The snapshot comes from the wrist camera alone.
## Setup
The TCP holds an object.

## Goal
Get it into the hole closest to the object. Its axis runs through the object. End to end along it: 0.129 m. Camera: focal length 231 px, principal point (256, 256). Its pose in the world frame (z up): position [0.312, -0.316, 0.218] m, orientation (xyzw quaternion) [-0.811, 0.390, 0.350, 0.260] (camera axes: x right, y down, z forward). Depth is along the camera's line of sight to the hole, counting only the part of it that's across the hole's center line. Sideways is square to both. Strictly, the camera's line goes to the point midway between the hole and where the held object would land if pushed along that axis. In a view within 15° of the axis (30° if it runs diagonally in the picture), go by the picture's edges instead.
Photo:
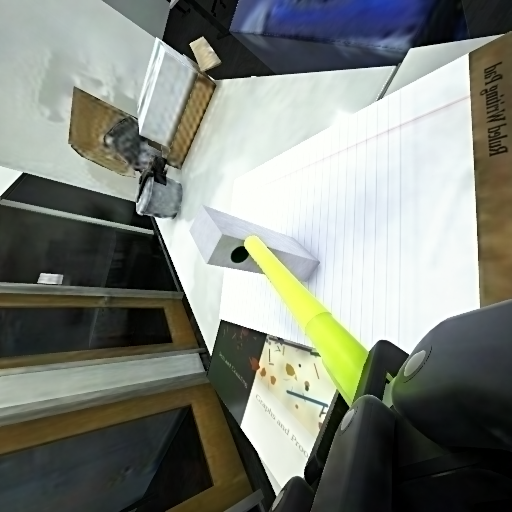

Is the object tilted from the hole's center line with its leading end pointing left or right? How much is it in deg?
1 degree right
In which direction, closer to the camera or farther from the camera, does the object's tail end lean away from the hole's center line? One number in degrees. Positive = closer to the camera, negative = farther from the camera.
8
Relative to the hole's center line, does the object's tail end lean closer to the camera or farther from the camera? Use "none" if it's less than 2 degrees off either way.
closer
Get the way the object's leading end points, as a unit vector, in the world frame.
[-0.06, 0.99, -0.13]
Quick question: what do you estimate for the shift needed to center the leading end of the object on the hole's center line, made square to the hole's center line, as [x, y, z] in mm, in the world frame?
[-14.7, 0.0, -2.3]
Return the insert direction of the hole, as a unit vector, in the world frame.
[0.00, 1.00, 0.00]
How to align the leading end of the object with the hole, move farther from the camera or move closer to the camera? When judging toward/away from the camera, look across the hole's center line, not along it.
farther
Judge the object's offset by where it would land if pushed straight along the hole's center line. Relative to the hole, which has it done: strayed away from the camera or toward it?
toward
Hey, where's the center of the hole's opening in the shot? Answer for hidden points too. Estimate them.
(240, 254)
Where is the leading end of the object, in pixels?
(251, 242)
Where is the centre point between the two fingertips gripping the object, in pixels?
(390, 388)
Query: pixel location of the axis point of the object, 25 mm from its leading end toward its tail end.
(266, 261)
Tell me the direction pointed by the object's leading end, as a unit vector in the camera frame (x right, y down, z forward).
[-0.37, -0.48, 0.79]
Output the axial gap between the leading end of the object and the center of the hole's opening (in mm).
7.1
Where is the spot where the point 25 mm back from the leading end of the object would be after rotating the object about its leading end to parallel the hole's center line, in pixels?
(269, 264)
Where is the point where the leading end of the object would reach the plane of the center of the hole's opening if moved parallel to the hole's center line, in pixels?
(246, 236)
